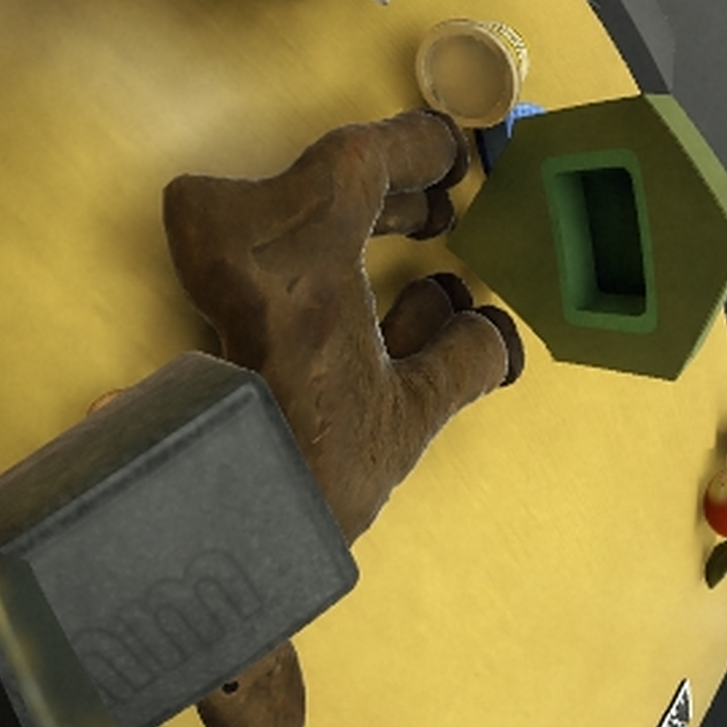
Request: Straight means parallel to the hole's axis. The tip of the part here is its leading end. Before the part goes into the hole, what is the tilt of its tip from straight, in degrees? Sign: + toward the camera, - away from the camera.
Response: +9°

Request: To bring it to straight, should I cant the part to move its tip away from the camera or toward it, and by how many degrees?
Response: Tip away from the camera, 9°

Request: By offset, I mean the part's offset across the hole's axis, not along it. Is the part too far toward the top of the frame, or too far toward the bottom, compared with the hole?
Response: Too far toward the bottom

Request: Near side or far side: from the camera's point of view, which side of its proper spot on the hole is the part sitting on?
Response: Near side

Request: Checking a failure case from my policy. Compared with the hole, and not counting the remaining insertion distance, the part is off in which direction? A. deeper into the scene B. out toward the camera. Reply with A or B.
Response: B

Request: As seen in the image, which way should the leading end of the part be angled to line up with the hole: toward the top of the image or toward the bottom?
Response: bottom

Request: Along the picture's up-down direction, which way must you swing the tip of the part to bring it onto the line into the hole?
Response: Downward

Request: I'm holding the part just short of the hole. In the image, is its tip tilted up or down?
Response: Up
